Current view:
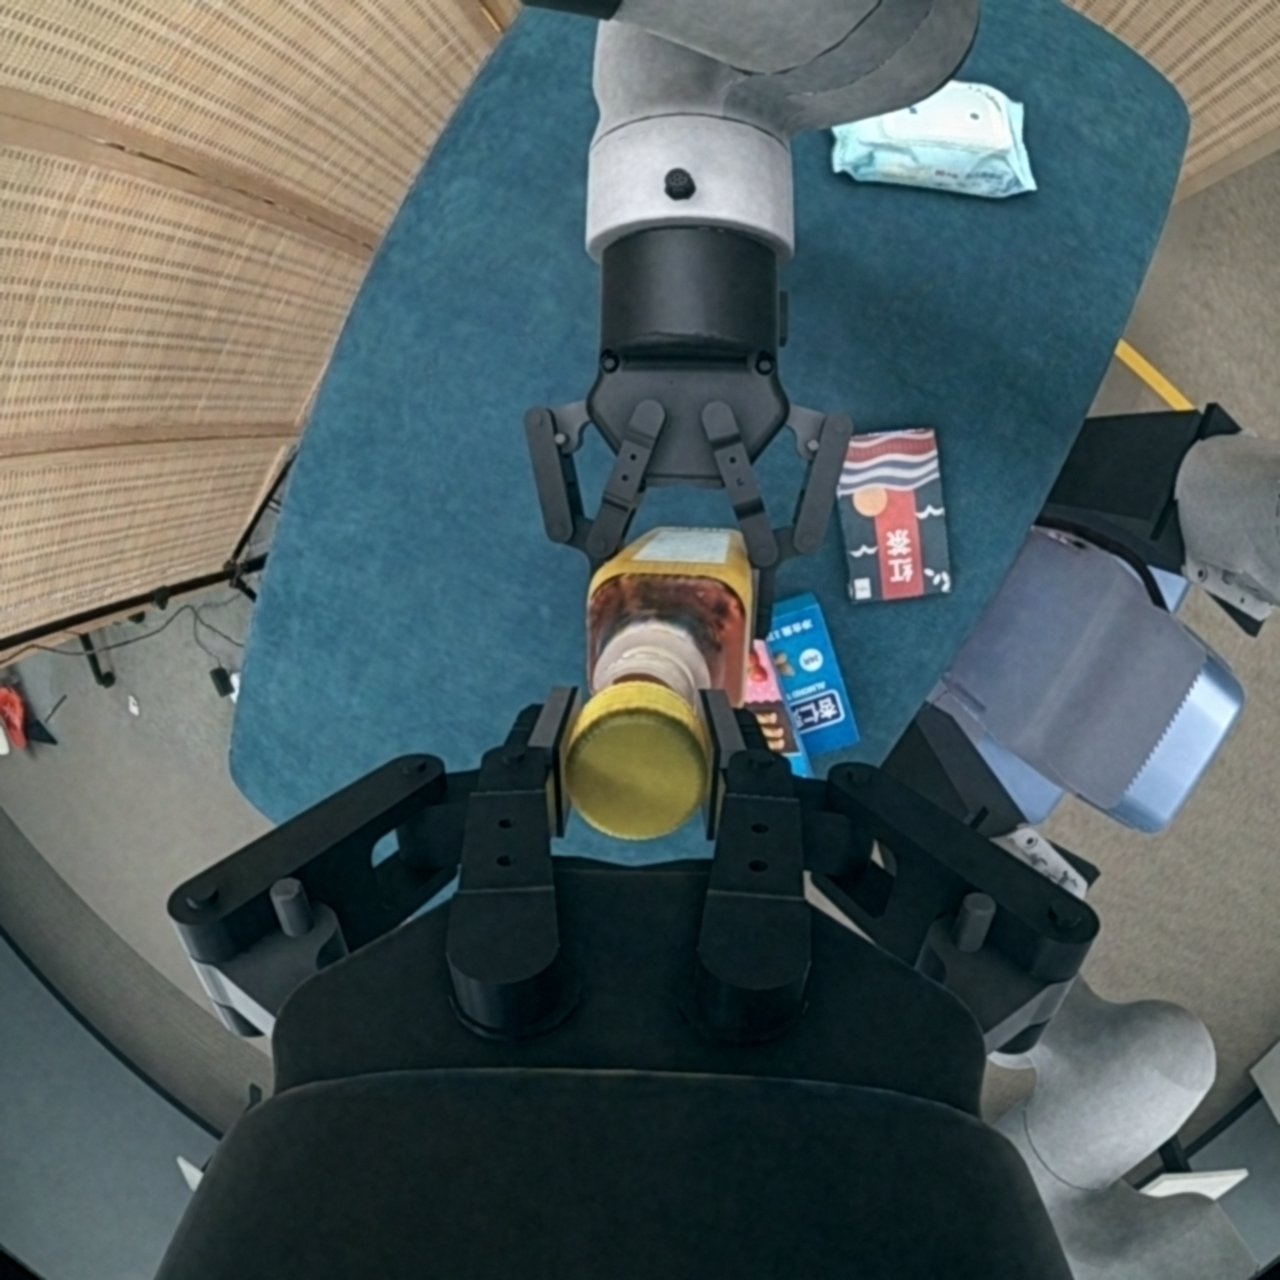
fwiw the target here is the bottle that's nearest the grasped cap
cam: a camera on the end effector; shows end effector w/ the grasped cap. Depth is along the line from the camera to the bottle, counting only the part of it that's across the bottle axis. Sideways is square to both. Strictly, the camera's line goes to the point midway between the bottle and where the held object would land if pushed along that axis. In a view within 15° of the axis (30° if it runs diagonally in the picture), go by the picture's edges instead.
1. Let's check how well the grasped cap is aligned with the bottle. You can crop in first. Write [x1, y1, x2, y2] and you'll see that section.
[540, 650, 770, 880]
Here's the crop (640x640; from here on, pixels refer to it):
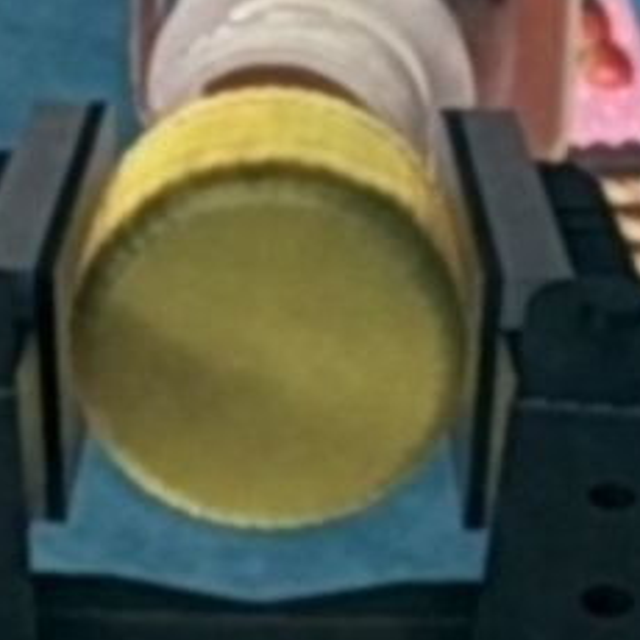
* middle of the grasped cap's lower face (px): [271, 255]
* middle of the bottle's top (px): [278, 173]
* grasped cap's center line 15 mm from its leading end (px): [269, 329]
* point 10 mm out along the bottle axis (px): [259, 216]
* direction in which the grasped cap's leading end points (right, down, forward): [0.01, -0.23, 0.97]
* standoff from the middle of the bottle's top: 12.8 mm
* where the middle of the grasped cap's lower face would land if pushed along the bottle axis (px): [294, 197]
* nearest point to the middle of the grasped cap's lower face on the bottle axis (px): [254, 229]
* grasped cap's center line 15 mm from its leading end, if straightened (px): [240, 334]
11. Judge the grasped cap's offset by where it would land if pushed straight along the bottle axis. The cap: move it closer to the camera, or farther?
Closer
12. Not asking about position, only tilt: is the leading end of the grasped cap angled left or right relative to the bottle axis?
left
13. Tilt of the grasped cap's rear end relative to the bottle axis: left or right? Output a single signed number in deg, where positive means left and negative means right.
-7
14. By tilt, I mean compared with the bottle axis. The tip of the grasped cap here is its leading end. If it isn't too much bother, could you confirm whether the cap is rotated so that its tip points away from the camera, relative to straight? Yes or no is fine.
Yes
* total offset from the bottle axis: 2.8 mm
